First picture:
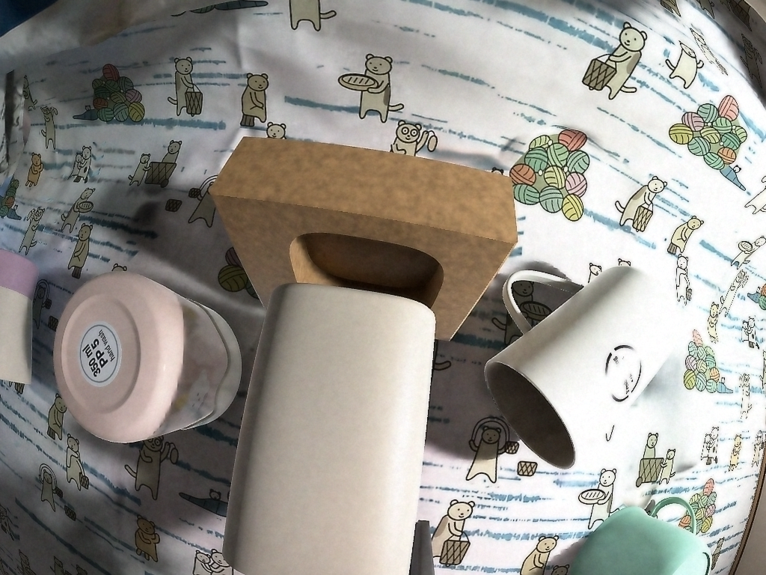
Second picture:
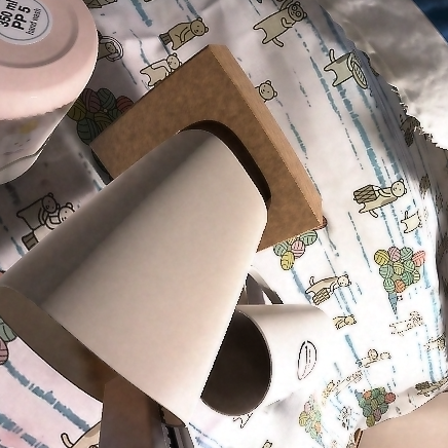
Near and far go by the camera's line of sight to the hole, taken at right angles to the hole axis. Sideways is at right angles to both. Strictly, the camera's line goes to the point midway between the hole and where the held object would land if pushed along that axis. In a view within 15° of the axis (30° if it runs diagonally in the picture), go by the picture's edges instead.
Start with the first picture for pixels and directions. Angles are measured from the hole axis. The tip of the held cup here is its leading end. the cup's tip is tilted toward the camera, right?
yes

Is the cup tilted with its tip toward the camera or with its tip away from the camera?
It's tilted 7° with its tip toward the camera.

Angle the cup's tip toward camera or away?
away

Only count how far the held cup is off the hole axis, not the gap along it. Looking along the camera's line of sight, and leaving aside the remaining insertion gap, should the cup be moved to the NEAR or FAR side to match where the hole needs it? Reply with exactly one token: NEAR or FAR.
FAR

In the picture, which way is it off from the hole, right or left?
left

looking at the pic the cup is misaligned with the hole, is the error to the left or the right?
to the left

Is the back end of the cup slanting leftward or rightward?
It slants rightward.

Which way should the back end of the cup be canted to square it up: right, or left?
It should be canted left.
